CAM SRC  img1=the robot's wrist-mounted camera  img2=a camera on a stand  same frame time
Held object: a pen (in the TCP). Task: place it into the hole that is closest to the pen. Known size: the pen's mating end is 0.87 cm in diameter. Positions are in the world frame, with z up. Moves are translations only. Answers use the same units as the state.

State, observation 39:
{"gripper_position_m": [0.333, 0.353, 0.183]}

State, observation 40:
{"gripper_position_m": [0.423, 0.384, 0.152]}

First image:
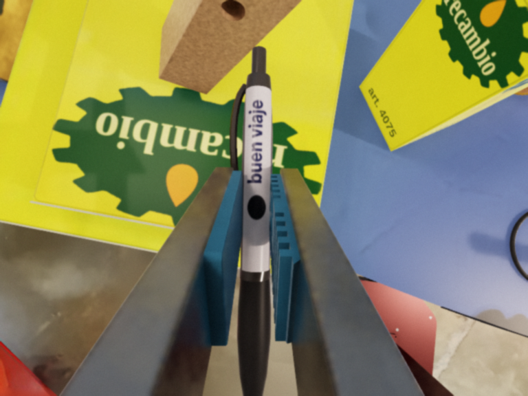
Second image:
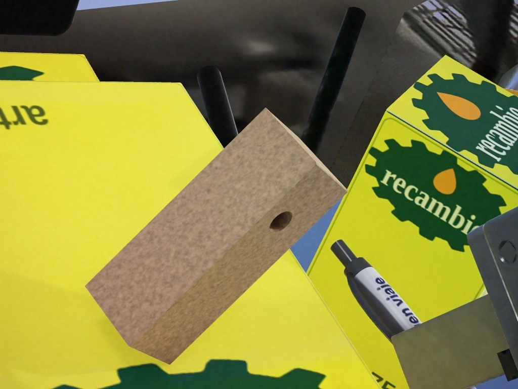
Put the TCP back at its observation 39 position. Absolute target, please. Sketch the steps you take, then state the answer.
Now at [0.423, 0.384, 0.152]
Move by [-0.090, -0.031, 0.031]
x: 0.423 - 0.090 = 0.333
y: 0.384 - 0.031 = 0.353
z: 0.152 + 0.031 = 0.183
Answer: [0.333, 0.353, 0.183]
